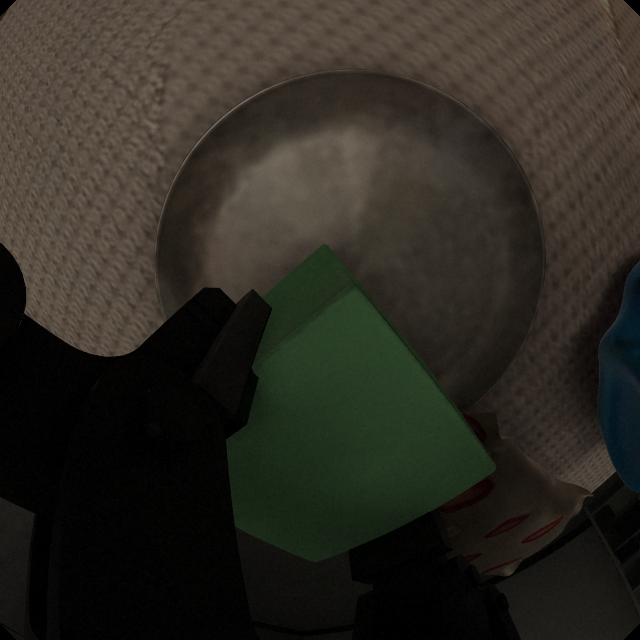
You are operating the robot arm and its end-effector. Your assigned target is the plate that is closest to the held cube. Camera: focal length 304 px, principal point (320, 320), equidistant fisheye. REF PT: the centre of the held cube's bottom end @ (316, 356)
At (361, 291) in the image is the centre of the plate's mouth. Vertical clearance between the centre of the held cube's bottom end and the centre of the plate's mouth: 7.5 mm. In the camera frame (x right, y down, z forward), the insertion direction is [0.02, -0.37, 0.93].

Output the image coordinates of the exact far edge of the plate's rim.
(368, 449)
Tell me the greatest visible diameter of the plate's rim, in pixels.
386 px
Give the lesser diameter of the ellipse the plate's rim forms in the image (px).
373 px
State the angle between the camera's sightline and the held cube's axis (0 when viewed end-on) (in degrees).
28°
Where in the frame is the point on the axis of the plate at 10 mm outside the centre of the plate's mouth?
(365, 301)
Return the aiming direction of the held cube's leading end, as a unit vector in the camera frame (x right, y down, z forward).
[-0.04, -0.36, 0.93]
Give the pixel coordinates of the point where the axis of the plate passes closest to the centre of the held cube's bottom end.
(364, 298)
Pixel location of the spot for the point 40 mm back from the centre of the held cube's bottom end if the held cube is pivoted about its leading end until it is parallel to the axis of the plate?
(310, 453)
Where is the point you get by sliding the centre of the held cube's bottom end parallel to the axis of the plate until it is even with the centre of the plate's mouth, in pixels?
(317, 345)
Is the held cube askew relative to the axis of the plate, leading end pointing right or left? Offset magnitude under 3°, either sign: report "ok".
left
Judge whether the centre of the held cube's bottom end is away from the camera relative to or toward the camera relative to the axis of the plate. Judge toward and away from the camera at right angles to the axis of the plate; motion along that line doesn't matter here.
away
